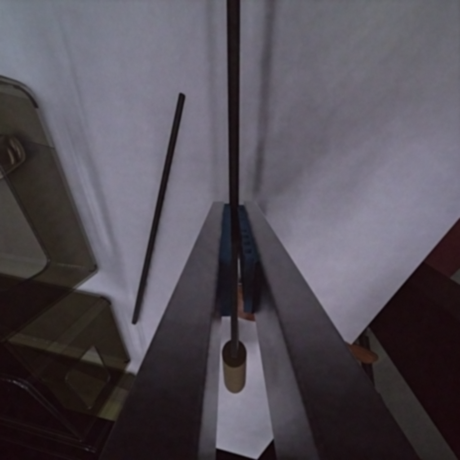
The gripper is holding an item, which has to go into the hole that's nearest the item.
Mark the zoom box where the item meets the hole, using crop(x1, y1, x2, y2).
crop(180, 310, 280, 410)
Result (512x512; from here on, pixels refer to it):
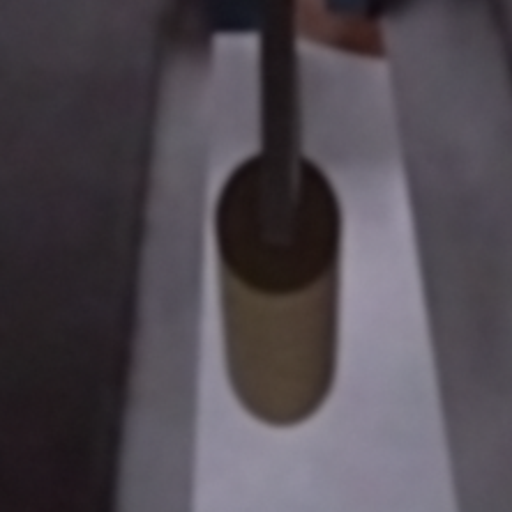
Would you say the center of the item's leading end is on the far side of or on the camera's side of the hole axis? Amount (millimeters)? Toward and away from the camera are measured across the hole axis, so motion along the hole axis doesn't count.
Camera's side, 2 mm
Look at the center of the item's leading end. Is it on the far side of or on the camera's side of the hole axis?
Camera's side
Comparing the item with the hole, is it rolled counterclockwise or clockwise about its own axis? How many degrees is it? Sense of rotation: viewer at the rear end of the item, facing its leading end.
Clockwise, 2 degrees
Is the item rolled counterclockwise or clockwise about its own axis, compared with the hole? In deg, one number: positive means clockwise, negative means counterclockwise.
2
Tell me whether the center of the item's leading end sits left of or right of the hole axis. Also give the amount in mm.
0 mm
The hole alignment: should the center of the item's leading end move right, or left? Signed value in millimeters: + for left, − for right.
0
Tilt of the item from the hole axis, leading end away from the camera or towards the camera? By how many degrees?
Away, 1 degree
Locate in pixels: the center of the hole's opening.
(277,216)
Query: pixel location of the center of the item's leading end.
(279,224)
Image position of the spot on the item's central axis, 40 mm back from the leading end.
(278,81)
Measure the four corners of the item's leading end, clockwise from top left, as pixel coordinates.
(265,204), (296,209), (293,246), (260,241)
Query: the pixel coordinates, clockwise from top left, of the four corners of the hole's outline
(260,194), (297,197), (295,240), (257,236)
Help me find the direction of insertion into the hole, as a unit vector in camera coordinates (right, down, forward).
[0.02, 0.90, 0.43]
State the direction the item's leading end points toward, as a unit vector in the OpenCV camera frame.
[0.01, 0.90, 0.44]
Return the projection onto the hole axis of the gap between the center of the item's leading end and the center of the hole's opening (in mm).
2 mm
